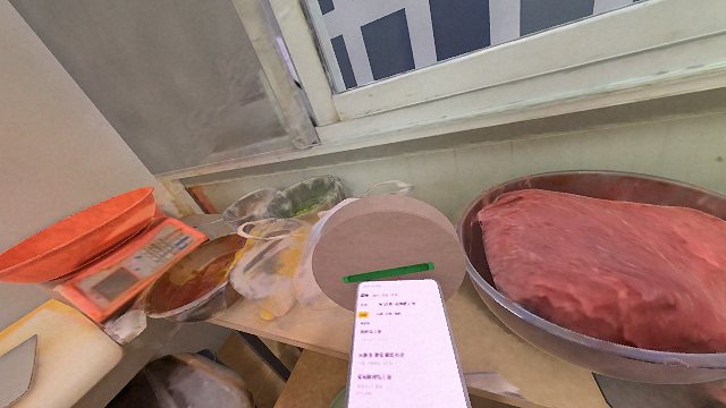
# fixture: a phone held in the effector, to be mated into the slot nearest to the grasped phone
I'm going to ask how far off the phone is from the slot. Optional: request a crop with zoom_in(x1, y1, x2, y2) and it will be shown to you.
zoom_in(280, 158, 530, 408)
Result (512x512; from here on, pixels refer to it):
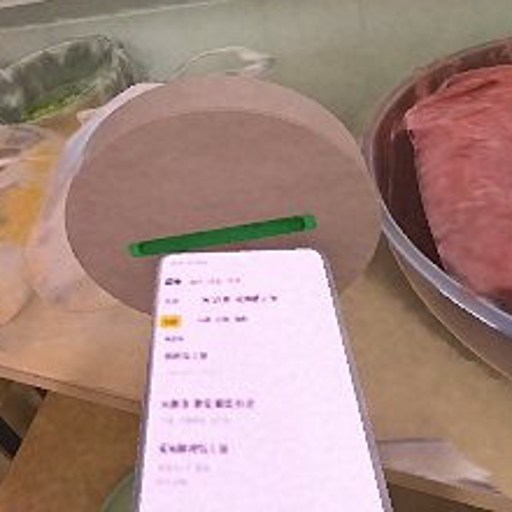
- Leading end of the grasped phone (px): [240, 252]
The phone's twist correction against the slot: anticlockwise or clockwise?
The twist correction is anticlockwise.
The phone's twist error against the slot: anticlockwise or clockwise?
The twist error is clockwise.
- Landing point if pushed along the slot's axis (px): [240, 248]
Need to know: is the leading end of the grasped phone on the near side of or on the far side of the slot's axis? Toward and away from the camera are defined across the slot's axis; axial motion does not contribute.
Far side
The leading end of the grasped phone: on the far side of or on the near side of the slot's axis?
Far side
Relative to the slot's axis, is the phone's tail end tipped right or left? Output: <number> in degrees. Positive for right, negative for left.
0
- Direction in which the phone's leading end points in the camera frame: [0.06, -0.52, 0.85]
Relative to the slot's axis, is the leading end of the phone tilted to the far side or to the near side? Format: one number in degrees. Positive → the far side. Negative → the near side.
1
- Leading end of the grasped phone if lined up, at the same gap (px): [219, 240]
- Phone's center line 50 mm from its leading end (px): [247, 355]
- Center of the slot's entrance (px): [218, 236]
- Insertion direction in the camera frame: [0.06, -0.54, 0.84]
